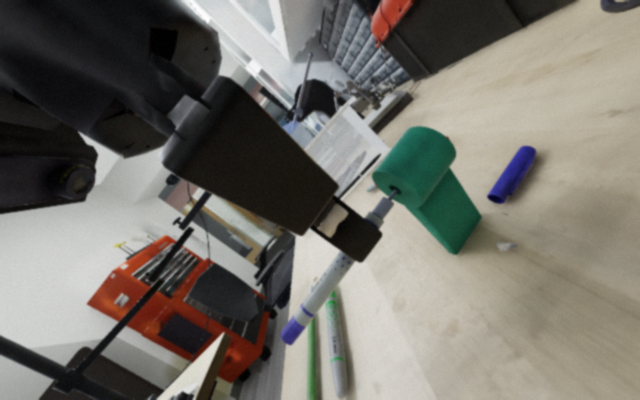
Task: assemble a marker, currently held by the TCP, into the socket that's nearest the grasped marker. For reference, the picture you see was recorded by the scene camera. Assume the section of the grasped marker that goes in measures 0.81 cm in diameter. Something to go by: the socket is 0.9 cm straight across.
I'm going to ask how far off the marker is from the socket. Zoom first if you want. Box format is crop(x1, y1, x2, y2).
crop(340, 160, 440, 260)
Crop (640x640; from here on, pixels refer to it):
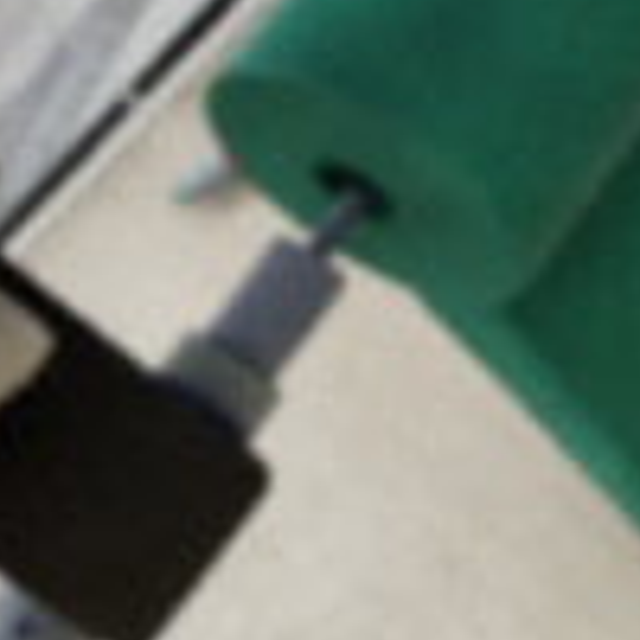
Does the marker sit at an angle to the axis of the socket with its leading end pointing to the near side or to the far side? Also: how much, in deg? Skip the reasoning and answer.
8° to the near side
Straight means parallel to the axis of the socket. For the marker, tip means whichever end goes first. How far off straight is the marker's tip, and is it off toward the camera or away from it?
8°, toward the camera
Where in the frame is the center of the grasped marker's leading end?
(362,191)
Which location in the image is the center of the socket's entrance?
(354,192)
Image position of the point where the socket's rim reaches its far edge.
(344,206)
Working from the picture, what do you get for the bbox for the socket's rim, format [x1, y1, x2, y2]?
[314, 162, 396, 222]
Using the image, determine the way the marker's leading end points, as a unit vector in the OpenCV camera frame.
[0.60, -0.80, 0.01]
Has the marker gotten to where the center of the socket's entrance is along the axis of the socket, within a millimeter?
Yes
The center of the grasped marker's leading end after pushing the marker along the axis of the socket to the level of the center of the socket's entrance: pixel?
(362,191)
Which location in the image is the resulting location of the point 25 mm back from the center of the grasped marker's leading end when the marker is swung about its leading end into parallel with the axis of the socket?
(210,394)
